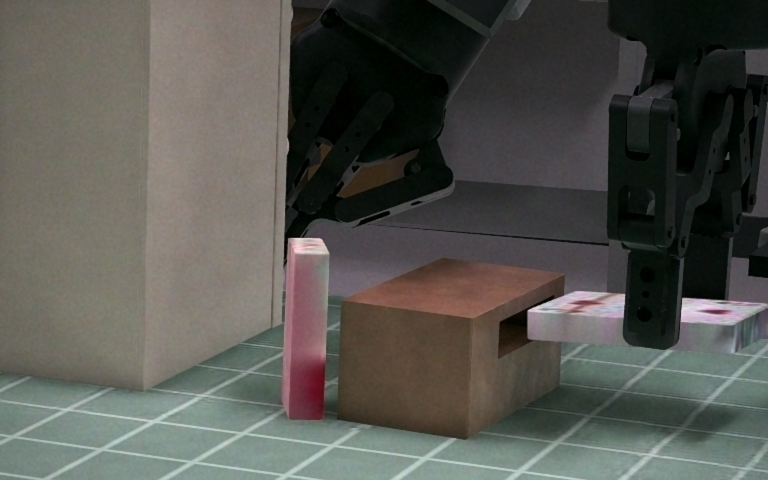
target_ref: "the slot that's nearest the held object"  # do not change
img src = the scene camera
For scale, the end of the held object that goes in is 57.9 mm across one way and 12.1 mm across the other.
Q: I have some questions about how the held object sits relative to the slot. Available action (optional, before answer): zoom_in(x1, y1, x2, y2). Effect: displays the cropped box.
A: zoom_in(398, 110, 768, 480)
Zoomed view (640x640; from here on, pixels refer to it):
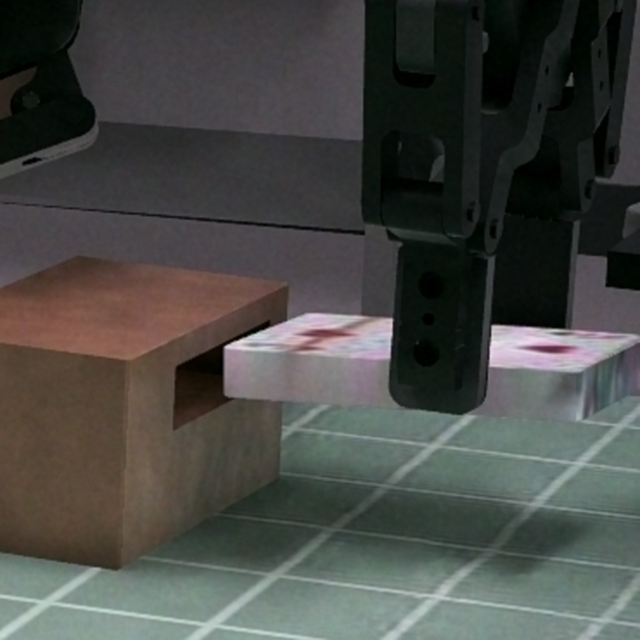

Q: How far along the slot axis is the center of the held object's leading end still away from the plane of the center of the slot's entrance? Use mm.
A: 5.6 mm

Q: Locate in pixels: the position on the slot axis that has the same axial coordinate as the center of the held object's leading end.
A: [244, 377]

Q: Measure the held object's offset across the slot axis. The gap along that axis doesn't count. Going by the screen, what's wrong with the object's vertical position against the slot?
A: It's high

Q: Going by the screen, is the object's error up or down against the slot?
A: The error is up on the screen.

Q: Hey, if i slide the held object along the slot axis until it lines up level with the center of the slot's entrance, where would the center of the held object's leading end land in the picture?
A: [242, 350]

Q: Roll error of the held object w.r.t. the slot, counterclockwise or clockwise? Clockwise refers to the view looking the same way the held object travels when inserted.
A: clockwise

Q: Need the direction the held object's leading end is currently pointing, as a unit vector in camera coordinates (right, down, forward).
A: [-0.91, -0.06, 0.41]

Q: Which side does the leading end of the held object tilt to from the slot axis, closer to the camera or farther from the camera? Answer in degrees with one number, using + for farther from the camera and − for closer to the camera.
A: 0.5

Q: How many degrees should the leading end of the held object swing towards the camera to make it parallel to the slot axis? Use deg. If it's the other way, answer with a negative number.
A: 0.5

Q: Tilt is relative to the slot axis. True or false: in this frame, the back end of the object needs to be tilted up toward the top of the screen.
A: False

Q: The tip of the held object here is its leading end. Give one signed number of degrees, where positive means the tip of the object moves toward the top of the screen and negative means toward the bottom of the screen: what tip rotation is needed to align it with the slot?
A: 3.4

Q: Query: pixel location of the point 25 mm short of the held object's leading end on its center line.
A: [359, 360]

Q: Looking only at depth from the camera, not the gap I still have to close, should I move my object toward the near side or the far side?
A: Toward the near side.

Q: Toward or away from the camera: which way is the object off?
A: Away from the camera

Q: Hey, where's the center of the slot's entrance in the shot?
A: [222, 374]

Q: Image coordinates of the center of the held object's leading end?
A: [263, 353]

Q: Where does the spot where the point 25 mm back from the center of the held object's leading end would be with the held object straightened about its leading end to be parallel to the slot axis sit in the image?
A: [359, 366]
